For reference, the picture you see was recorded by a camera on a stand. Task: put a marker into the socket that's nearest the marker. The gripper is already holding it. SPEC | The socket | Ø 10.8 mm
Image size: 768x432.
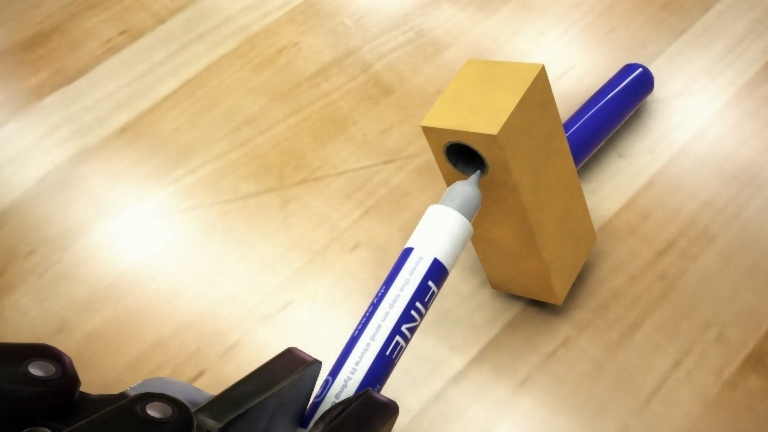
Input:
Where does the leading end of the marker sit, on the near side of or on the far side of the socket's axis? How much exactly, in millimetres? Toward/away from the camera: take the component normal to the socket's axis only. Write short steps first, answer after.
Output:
Leading end at x=479, y=171, socket at x=465, y=159
Gap along the axis ≈ 1.7 mm
Pushed straight in, it lands at x=482, y=166
Its miss has a component of 3.9 px to the near side
Scale that way ≈ 2.42 px/mm
Offset = 3.9 / 2.42 = 1.6 mm
=> 1.6 mm to the near side

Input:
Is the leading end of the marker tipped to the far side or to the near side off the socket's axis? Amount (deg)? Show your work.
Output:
Leading end at x=479, y=171
50 mm back along its center line: x=374, y=349
If it were straight, that would be at x=368, y=338
The difference has a component of 7.7 px to the far side
At about 1.78 px/mm, that's 7.7 / 1.78 = 4.3 mm
Its tail end leans asin(4.3 / 50) = 5° that way, so its leading end points to the near side
=> 5° to the near side

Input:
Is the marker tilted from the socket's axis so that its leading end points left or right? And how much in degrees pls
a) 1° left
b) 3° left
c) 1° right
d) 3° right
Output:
b

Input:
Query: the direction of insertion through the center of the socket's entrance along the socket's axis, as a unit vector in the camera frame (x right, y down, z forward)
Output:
[0.51, -0.71, 0.48]

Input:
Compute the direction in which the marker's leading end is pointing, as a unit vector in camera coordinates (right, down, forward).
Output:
[0.49, -0.77, 0.40]

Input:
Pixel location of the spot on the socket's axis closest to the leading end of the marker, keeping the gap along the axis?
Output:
x=462, y=164
